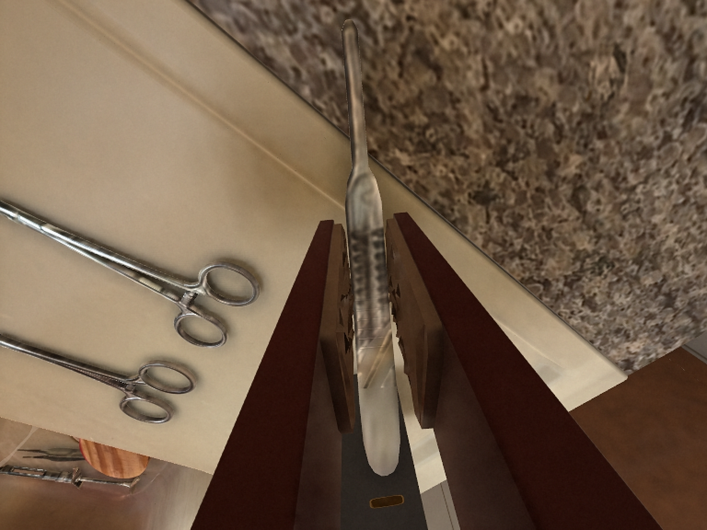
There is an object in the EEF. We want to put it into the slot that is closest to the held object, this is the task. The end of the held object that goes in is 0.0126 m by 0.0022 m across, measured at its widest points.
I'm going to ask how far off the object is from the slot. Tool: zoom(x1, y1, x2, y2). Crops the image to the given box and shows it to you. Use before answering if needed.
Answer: zoom(300, 350, 480, 530)
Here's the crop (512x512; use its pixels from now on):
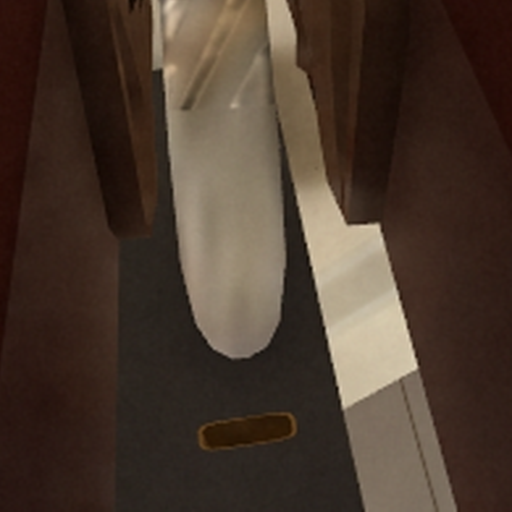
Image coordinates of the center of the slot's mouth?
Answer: [247, 431]
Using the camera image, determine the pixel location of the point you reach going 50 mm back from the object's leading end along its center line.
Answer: [215, 26]
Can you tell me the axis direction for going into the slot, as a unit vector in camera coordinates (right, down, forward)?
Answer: [0.20, 0.85, 0.48]
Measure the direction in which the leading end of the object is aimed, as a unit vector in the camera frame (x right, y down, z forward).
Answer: [0.09, 0.95, 0.31]
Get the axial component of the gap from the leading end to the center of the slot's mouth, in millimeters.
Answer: 29.5 mm
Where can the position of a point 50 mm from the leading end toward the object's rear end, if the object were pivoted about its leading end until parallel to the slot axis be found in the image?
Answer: [162, 110]
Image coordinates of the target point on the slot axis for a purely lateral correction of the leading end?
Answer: [214, 337]
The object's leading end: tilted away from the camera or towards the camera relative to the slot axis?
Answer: Towards
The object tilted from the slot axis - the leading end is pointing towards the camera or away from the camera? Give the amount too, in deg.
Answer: Towards, 9°
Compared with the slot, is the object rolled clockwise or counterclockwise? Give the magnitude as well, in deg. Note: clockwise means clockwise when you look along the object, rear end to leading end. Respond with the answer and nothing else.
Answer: Clockwise, 3°
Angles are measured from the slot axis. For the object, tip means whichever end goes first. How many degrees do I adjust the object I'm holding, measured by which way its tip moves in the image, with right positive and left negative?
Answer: 10°
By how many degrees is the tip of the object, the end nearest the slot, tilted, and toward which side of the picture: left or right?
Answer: 10° to the left
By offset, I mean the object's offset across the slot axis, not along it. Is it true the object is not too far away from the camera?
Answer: Yes
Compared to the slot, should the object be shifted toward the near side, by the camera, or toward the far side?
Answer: Toward the far side, 2.9 mm.
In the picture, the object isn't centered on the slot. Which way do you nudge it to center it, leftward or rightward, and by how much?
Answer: Leftward, 2.4 mm
